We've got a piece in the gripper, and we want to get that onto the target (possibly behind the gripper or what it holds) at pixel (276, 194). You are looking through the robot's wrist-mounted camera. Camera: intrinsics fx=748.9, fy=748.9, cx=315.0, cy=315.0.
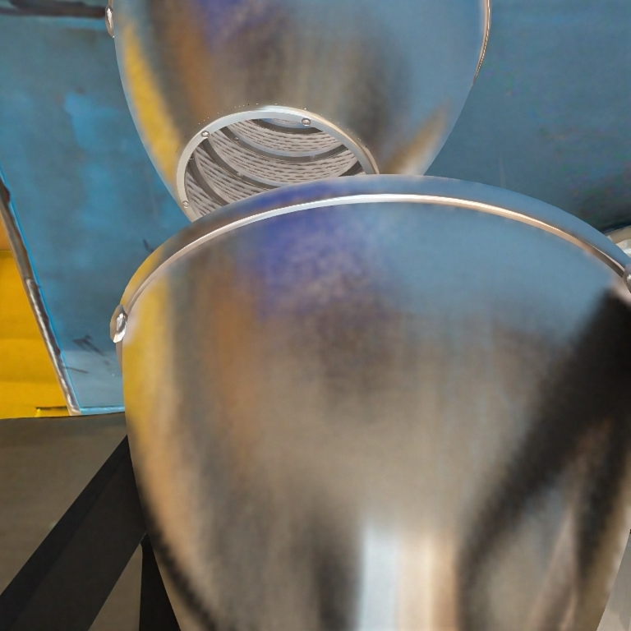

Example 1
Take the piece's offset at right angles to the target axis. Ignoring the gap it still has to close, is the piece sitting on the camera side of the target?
No
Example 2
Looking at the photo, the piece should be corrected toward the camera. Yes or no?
Yes
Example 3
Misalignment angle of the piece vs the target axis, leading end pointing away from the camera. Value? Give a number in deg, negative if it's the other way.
0
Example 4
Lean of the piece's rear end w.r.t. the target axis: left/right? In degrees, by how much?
right, 1°
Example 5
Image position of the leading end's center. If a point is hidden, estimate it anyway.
[380, 367]
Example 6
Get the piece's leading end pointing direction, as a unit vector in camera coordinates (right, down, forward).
[0.05, -0.80, 0.60]
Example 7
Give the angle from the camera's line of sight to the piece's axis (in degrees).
57°
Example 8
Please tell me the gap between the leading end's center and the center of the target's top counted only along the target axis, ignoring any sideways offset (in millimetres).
27.0 mm
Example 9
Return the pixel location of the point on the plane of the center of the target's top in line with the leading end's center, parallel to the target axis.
[382, 225]
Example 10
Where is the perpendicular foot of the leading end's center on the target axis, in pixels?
[257, 336]
